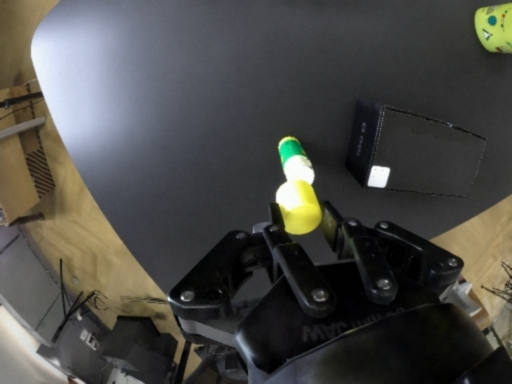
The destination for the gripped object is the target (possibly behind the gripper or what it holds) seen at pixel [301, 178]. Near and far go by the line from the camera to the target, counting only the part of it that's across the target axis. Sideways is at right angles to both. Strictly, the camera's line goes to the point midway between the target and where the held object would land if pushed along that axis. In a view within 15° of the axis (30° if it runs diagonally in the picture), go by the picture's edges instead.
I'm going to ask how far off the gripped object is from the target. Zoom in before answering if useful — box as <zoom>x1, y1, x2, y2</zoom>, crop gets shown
<zoom>240, 130, 340, 230</zoom>
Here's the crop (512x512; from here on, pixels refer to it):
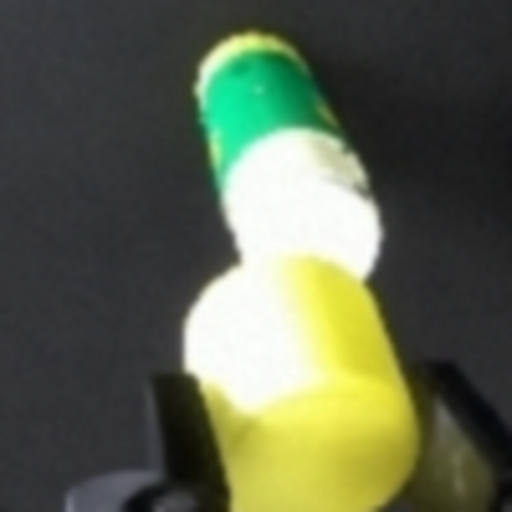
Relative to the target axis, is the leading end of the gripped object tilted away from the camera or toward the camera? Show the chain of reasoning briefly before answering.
If it were straight, the gripped object would be seen about 28° from end-on
It's seen about 38° from end-on
Its back end leans 38 - 28 = 10° away from the camera, so its leading end points toward the camera
So: Toward
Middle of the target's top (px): (313, 246)
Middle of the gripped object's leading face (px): (282, 336)
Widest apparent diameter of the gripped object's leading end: 196 px
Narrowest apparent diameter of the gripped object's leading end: 154 px
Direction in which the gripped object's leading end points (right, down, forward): [-0.03, -0.59, 0.81]
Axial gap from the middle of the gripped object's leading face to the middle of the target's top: 35.5 mm
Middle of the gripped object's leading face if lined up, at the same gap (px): (345, 335)
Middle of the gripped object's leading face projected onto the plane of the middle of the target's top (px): (259, 247)
